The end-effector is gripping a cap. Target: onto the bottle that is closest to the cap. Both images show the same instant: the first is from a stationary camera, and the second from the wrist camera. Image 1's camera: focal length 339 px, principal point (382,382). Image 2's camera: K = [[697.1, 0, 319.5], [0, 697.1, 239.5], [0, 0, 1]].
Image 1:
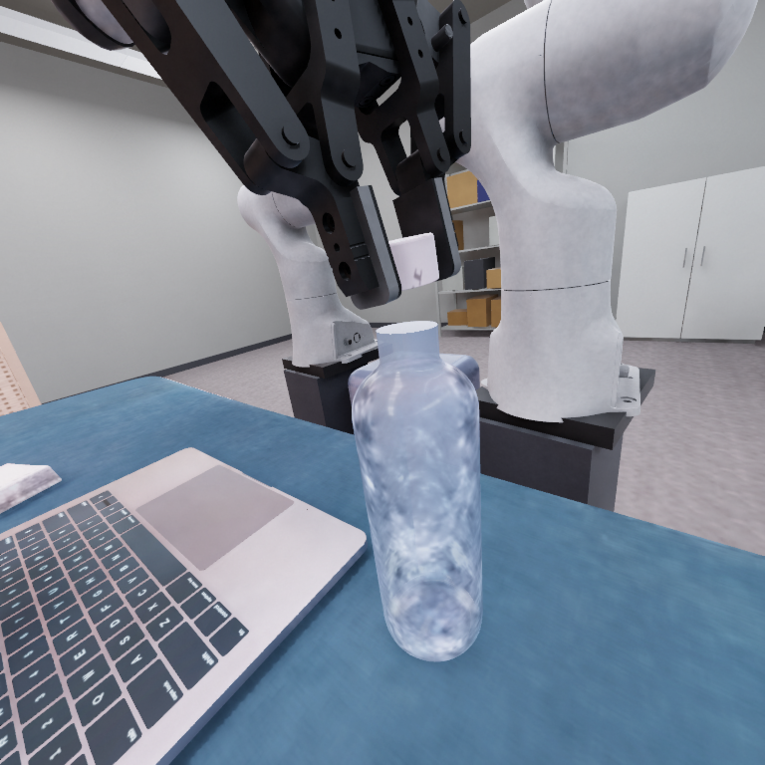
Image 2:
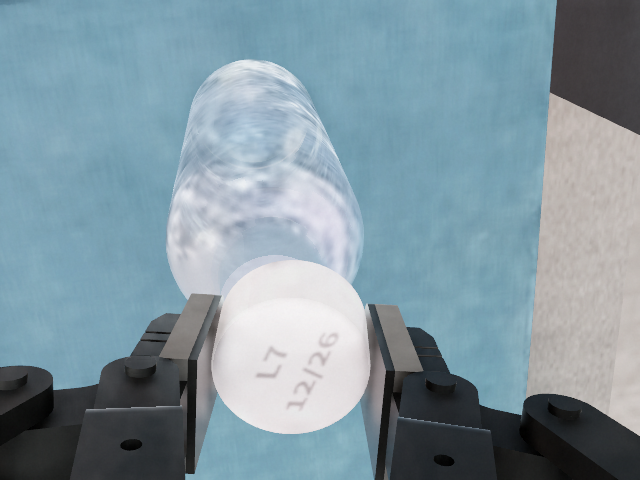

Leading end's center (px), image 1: (400,284)
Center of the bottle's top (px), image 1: (406,327)
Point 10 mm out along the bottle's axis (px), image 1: (404,302)
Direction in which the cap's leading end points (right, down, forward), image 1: [0.20, 0.90, 0.39]
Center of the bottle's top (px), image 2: (273,303)
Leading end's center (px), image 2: (293,325)
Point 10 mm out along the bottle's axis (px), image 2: (276,324)
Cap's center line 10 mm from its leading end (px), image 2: (292,350)
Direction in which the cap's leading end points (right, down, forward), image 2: [-0.02, -0.39, 0.92]
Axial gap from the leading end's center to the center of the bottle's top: 17 mm
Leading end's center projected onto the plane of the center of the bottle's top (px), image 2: (286,290)
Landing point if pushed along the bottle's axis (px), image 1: (405,325)
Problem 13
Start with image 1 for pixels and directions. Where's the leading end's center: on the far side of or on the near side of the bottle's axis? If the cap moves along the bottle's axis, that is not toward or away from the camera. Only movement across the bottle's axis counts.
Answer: Far side
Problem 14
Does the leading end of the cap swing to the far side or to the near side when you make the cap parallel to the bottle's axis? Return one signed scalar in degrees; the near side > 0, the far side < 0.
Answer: 5
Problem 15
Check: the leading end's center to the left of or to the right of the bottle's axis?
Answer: Left
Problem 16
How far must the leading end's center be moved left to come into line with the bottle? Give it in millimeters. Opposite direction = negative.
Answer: -1
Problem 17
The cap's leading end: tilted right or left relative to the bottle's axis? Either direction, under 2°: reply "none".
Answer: Right
